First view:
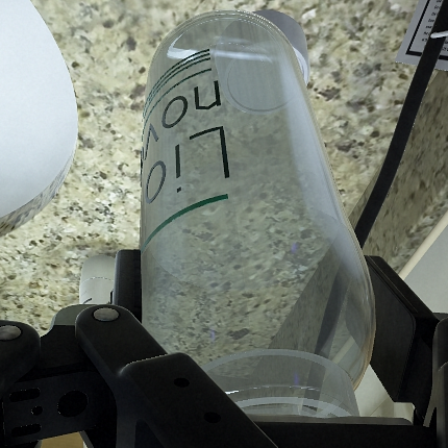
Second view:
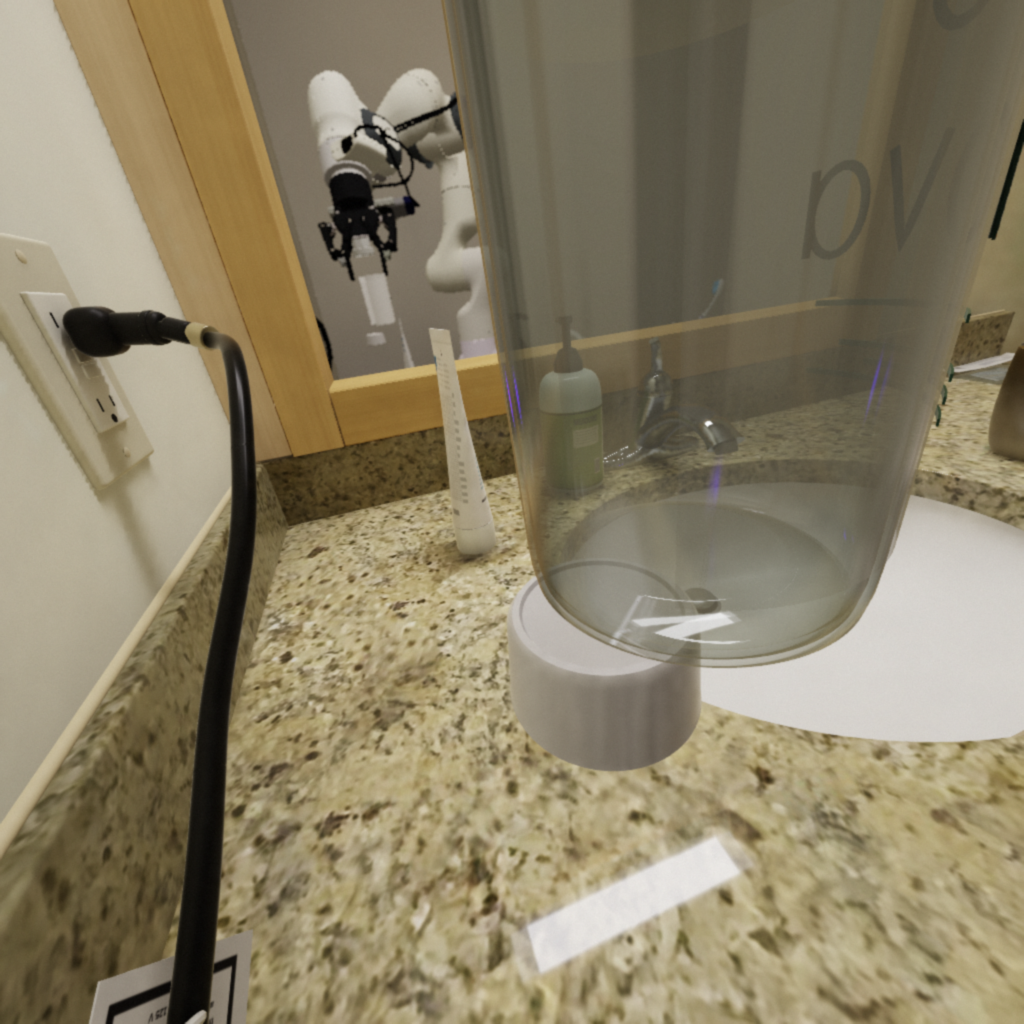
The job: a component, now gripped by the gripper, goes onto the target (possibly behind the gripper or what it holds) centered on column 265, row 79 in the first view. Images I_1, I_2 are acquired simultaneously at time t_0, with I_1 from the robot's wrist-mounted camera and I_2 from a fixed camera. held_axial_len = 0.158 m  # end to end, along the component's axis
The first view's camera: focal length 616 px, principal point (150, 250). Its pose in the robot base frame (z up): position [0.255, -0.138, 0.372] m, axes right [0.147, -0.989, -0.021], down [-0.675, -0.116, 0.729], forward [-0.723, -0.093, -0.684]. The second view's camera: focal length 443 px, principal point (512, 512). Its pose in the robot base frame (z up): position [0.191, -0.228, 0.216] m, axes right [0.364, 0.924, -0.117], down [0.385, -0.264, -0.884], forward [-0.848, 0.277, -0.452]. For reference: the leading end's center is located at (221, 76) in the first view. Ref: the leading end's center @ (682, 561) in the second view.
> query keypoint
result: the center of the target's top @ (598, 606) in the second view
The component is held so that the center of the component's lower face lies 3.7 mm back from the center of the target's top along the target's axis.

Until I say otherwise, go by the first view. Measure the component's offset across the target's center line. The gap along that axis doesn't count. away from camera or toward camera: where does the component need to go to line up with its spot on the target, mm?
away from camera, 7.3 mm
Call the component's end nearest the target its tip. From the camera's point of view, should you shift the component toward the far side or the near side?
The far side
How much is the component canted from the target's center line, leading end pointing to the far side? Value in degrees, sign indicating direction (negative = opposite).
-1
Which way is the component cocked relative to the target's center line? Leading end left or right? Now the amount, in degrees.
Left, 1 deg
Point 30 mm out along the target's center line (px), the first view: (274, 126)
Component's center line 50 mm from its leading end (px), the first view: (232, 163)
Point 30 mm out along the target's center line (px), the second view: (592, 448)
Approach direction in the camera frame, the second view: [0.12, 0.88, 0.45]
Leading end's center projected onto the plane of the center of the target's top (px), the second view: (681, 577)
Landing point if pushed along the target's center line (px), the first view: (220, 71)
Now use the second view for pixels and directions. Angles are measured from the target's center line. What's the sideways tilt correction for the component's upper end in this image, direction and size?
Right, 2°
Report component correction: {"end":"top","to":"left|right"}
{"end":"top","to":"right"}
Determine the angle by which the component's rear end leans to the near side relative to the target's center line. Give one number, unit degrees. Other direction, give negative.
0
